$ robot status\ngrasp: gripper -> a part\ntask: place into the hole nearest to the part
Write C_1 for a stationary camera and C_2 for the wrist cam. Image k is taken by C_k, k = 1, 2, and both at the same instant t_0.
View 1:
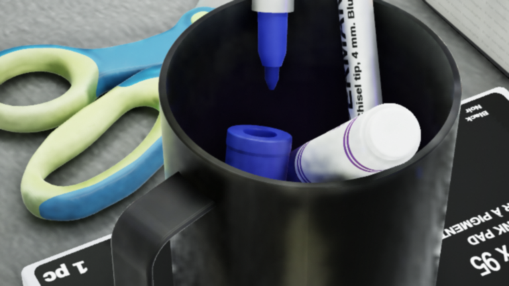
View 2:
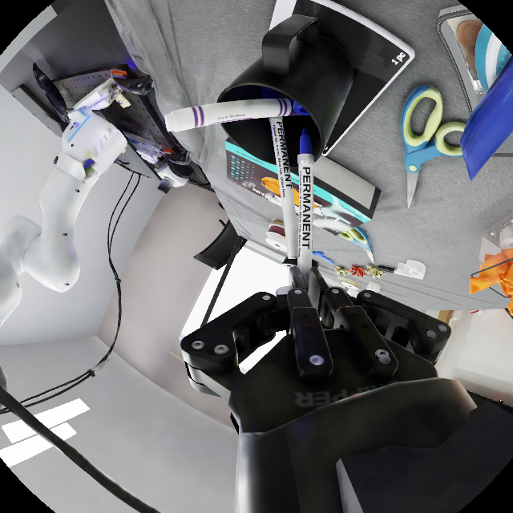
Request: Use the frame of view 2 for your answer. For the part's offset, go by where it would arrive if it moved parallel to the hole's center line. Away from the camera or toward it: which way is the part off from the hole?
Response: away
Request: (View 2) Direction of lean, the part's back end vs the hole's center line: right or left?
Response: right
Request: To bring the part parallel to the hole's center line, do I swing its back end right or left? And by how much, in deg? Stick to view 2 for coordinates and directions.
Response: left, 6°
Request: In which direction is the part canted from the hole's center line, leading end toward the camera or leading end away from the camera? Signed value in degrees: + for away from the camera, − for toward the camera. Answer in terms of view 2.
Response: 2
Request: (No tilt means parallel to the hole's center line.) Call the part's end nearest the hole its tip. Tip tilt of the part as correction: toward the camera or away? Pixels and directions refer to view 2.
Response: As correction, the tip should be tilted 2° toward the camera.
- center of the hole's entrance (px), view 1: (259, 132)
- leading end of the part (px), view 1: (271, 89)
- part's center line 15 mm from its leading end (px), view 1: (272, 38)
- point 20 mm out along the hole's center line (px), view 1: (267, 65)
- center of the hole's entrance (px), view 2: (306, 110)
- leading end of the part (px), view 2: (304, 127)
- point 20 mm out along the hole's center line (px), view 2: (304, 134)
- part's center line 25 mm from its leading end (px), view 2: (305, 158)
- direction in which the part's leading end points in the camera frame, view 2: [0.00, -0.98, -0.19]
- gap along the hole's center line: 12.9 mm
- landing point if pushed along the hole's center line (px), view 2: (305, 111)
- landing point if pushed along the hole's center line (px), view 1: (266, 132)
